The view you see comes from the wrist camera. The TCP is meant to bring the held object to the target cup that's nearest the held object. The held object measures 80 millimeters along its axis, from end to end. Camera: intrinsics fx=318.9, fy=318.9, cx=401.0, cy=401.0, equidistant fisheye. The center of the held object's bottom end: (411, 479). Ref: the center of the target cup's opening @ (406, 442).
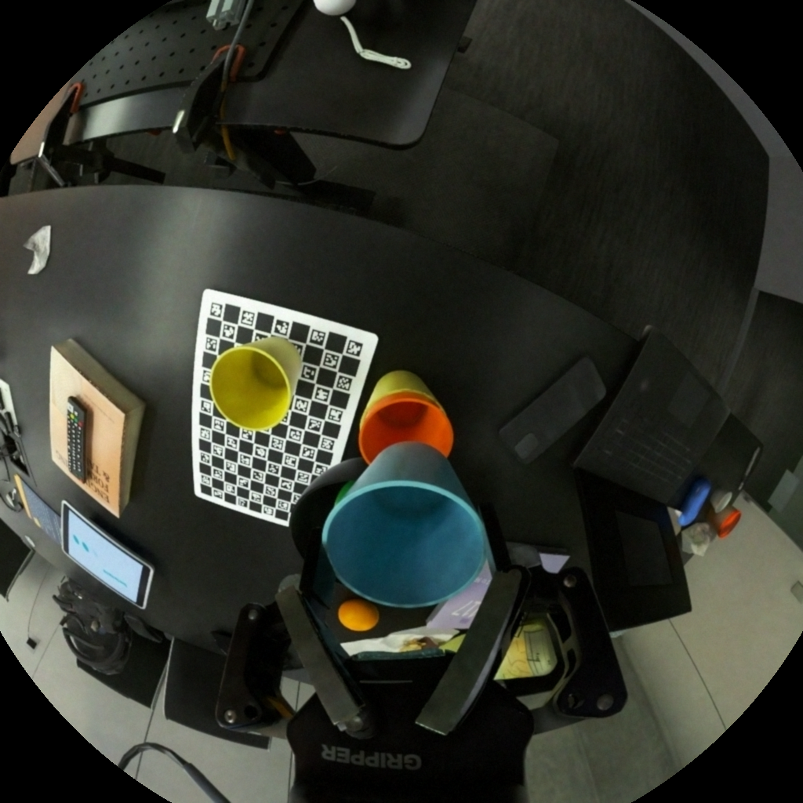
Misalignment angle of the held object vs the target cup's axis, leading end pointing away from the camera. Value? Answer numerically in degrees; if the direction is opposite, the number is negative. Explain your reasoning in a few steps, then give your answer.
If it were straight, the held object would be seen about 38° from end-on
It's seen about 26° from end-on
Its rear end leans 38 - 26 = 12° closer to the camera, so its leading end points farther from the camera
So: 12
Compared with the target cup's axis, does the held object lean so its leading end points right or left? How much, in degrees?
Right, 5 degrees
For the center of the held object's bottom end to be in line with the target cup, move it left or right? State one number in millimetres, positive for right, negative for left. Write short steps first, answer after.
Leading end at (411, 479), target cup at (406, 442)
Gap along the axis ≈ 50.3 mm
Pushed straight in, it lands at (406, 441)
Its miss has a component of 0.2 px right
Scale that way ≈ 1.22 px/mm
Offset = 0.2 / 1.22 = 0.2 mm
So: -0.2
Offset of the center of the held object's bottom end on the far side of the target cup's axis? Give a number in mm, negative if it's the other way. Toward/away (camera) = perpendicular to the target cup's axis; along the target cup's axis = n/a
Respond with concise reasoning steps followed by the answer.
Leading end at (411, 479), target cup at (406, 442)
Gap along the axis ≈ 50.3 mm
Pushed straight in, it lands at (406, 441)
Its miss has a component of 0.0 px closer to the camera
Scale that way ≈ 1.04 px/mm
Offset = 0.0 / 1.04 = 0.0 mm
So: 0.0
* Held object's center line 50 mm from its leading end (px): (407, 519)
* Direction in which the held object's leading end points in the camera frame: [0.07, -0.21, 0.98]
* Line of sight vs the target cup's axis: 32 degrees
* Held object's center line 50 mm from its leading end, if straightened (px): (418, 533)
